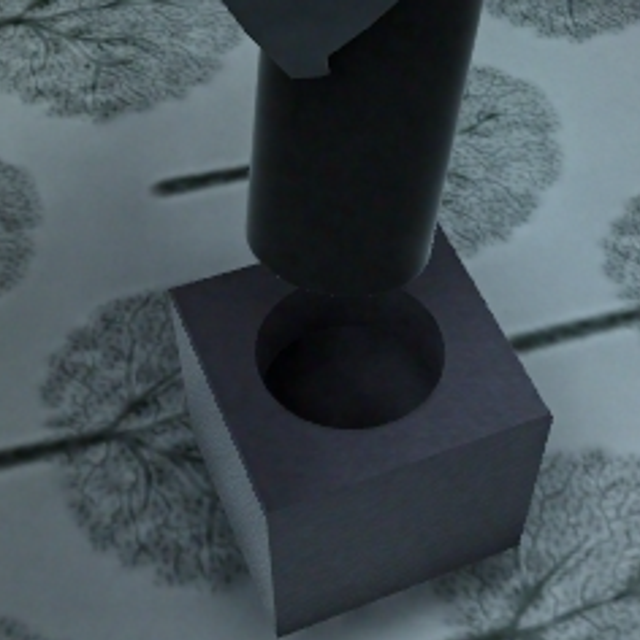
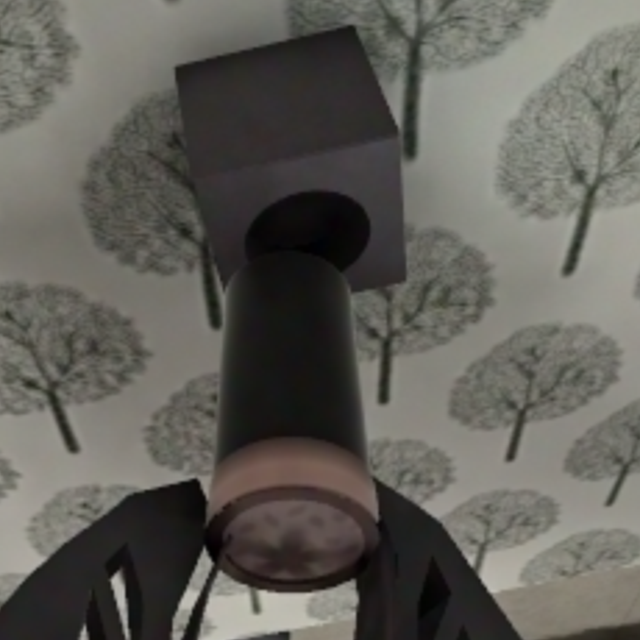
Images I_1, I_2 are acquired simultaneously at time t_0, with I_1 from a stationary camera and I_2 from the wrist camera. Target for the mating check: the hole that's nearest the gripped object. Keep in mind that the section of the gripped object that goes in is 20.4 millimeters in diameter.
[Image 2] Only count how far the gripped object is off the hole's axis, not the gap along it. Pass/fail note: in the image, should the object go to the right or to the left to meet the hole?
To the right
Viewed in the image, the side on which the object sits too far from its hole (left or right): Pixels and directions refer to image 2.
Left
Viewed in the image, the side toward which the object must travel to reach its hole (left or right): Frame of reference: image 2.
Right
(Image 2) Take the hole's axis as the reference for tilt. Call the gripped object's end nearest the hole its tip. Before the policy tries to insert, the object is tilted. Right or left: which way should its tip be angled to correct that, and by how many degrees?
Left, 7 degrees
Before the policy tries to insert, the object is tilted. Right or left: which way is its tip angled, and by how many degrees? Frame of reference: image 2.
Right, 7 degrees
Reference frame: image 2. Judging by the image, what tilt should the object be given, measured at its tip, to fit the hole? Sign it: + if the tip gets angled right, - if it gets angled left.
-7°
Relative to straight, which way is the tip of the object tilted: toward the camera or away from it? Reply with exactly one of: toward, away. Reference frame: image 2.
away
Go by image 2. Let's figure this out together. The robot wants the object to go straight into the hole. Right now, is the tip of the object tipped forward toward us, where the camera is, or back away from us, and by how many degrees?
Back away from us, 10 degrees.
